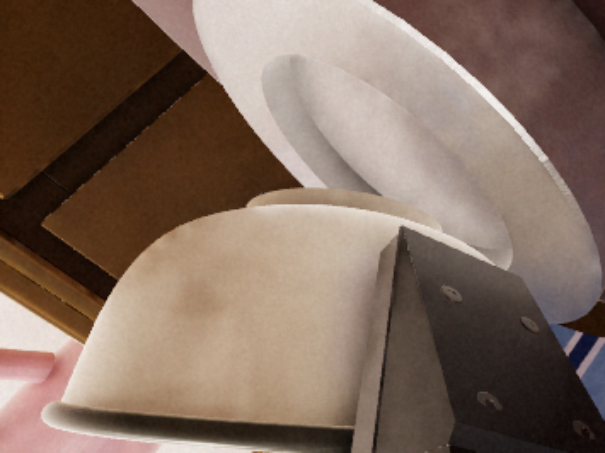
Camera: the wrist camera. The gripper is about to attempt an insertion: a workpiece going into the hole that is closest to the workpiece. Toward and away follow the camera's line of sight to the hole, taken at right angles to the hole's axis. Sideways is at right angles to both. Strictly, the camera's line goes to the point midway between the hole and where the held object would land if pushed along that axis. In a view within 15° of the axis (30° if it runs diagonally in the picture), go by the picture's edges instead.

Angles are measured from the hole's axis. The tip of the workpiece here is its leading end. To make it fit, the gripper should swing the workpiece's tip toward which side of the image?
Right
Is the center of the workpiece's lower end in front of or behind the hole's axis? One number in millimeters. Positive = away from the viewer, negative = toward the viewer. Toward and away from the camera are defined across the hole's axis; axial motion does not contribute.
+1.7
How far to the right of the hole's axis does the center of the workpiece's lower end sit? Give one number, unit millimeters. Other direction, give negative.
+0.6
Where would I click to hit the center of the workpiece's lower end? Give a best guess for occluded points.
(346, 226)
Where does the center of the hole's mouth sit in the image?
(381, 181)
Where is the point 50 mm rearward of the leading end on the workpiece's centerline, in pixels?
(320, 428)
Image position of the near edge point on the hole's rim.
(427, 127)
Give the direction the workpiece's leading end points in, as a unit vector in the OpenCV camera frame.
[0.06, -0.94, 0.34]
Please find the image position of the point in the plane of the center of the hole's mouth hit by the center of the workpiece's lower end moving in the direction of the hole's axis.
(381, 184)
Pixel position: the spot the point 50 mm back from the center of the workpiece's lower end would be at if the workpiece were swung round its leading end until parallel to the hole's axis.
(209, 386)
